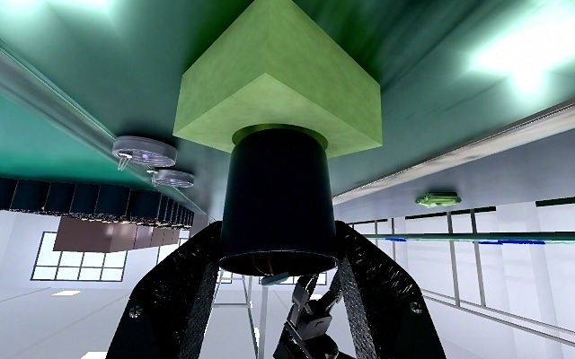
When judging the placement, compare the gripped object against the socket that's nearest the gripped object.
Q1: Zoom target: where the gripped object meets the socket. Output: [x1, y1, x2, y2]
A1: [150, 100, 390, 340]
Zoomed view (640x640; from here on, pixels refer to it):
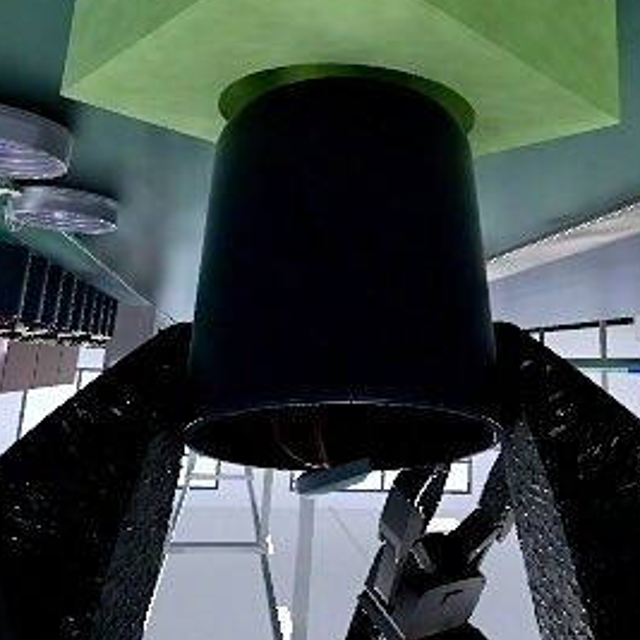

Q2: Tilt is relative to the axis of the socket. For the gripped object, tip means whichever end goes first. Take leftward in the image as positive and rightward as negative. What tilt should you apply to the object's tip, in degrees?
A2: -3°

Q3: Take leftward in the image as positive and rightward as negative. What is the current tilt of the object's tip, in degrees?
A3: 3°

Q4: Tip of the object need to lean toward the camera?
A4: Yes
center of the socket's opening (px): (347, 119)
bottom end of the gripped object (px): (344, 159)
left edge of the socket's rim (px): (219, 111)
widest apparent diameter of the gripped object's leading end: 251 px
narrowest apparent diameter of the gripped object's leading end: 148 px
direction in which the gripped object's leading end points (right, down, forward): [-0.02, -0.86, 0.52]
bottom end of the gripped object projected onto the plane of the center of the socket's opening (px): (346, 120)
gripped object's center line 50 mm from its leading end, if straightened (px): (331, 364)
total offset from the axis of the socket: 0.7 mm
